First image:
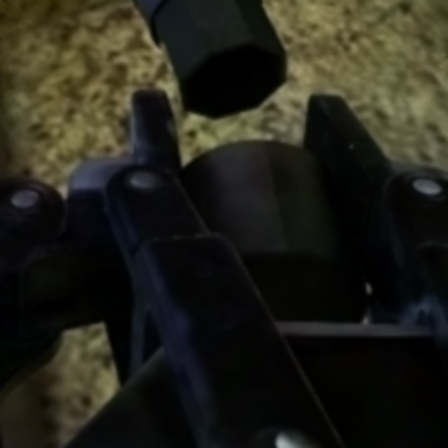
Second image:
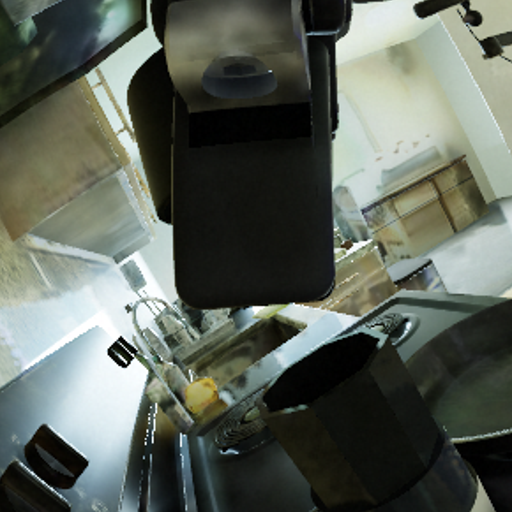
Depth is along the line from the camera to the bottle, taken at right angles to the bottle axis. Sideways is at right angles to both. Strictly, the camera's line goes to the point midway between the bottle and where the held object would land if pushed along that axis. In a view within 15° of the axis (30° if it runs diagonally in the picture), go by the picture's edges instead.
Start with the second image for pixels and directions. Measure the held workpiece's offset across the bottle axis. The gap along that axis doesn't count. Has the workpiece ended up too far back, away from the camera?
Yes
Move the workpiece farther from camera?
No
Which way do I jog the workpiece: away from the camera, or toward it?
toward
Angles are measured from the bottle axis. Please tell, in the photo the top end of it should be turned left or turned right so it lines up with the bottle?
left
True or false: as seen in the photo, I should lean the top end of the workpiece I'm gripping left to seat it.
True
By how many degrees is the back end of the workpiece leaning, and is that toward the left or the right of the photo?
10.9°, toward the right.
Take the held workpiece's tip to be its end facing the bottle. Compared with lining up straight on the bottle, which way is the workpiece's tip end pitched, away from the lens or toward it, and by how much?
Toward the lens, 12.0°
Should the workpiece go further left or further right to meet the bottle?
left
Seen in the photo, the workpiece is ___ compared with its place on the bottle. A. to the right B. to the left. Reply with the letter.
A
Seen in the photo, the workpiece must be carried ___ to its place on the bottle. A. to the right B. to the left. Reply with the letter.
B
